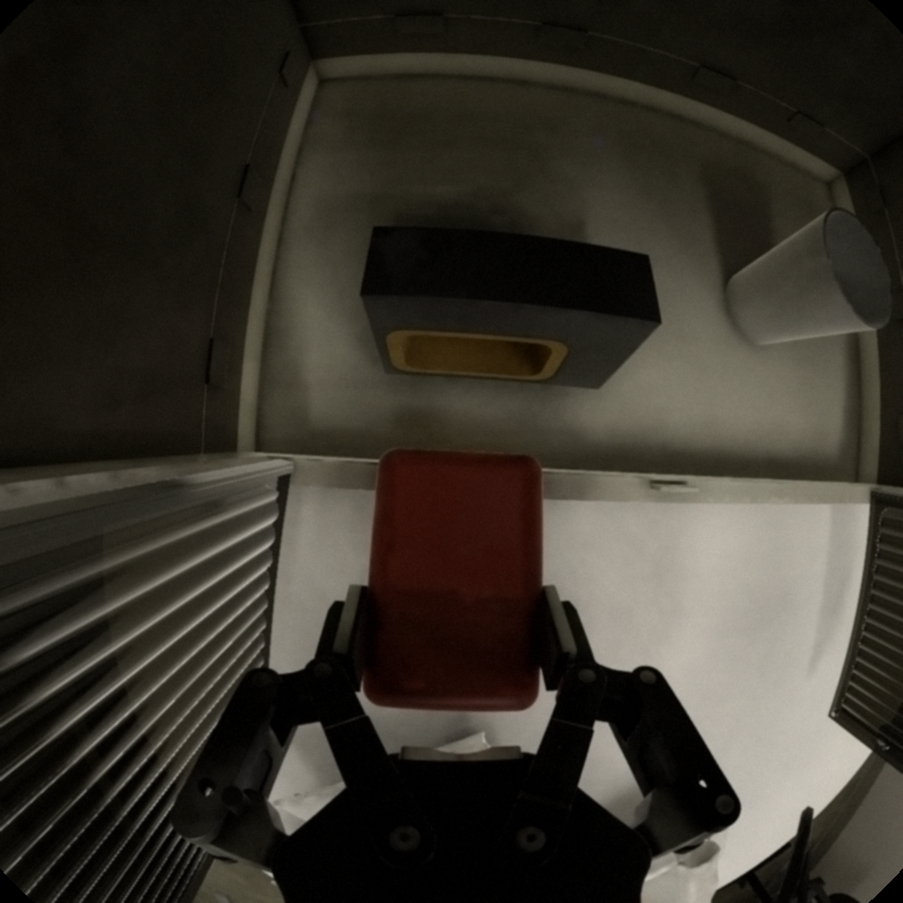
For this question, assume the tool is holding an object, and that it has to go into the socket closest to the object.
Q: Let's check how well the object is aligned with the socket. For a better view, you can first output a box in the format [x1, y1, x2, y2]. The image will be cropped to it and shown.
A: [180, 280, 710, 810]
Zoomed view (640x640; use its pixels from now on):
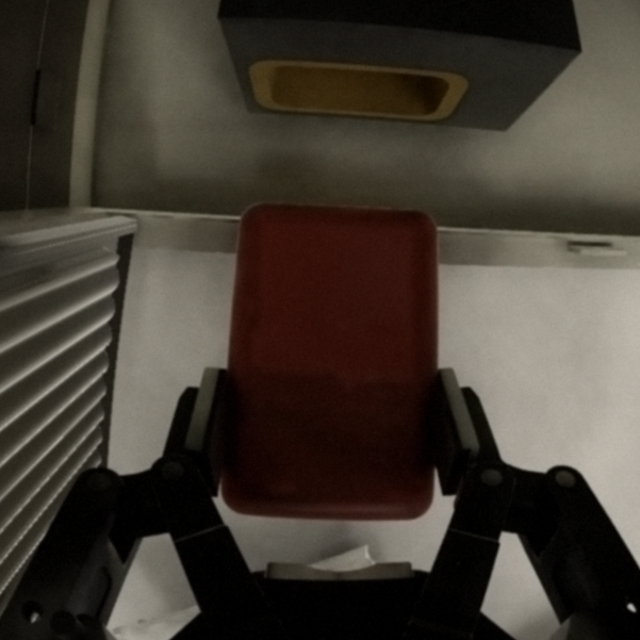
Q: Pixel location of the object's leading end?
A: [338, 215]
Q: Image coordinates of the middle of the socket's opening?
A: [357, 92]
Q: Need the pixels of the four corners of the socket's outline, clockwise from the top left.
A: [265, 64], [454, 78], [432, 117], [273, 106]
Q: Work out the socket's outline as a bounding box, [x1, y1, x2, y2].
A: [265, 64, 454, 117]
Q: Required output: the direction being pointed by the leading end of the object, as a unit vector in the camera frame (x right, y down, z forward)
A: [0.04, -0.94, 0.33]
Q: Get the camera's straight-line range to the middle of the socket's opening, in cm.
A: 19.5 cm
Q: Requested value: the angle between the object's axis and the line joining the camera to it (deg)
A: 72 degrees
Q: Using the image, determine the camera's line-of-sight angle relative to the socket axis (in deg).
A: 64 degrees
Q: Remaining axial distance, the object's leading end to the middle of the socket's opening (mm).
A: 48.5 mm
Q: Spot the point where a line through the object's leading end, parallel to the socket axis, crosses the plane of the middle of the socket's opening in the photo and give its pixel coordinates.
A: [344, 88]
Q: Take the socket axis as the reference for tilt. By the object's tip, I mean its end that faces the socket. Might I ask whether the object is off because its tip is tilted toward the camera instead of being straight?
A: No
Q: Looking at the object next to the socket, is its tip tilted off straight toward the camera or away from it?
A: Its tip is tilted off away from the camera.
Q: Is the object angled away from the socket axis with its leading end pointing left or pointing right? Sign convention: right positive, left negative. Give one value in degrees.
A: -1
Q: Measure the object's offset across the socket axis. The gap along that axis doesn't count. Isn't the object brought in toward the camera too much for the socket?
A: Yes
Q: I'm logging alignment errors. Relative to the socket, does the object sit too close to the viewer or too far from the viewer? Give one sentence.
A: It sits too close to the viewer.
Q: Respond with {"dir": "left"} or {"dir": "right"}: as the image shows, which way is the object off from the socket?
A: {"dir": "left"}
